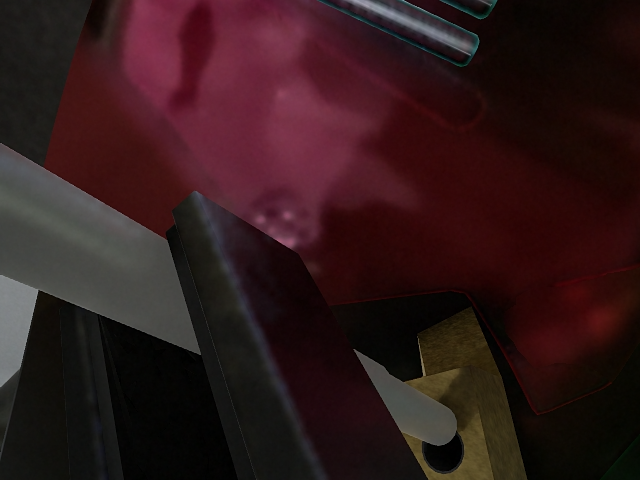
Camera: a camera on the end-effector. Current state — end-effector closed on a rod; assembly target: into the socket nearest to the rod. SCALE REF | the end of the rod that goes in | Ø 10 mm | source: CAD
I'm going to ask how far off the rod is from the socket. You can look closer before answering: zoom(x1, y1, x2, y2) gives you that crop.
zoom(340, 340, 480, 480)
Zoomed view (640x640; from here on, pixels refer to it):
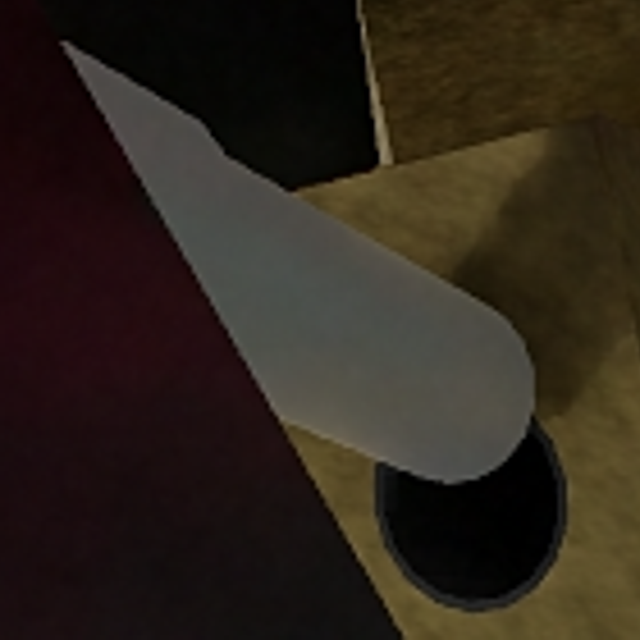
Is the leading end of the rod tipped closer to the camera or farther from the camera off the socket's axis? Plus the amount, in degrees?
farther, 4 degrees
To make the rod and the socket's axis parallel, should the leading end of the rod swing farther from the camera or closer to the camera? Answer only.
closer
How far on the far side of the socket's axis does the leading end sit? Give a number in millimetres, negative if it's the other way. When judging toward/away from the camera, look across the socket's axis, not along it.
+1
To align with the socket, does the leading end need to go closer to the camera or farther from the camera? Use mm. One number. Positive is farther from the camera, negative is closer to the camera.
-1
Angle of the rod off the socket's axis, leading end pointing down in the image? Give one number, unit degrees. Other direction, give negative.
+6
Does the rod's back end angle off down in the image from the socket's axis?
no
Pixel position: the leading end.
[455, 390]
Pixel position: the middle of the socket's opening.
[467, 495]
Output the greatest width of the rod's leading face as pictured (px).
188 px
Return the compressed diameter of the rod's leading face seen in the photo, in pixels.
167 px
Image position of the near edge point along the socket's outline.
[558, 514]
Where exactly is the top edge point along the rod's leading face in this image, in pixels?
[467, 299]
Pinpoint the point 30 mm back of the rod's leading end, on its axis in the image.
[198, 264]
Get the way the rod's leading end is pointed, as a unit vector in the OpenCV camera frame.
[0.56, 0.45, 0.69]
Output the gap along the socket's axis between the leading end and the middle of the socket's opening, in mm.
1 mm
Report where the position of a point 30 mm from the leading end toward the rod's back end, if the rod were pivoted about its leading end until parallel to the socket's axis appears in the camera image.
[154, 323]
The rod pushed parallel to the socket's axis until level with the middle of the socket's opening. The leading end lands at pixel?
[465, 392]
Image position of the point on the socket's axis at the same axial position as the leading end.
[457, 494]
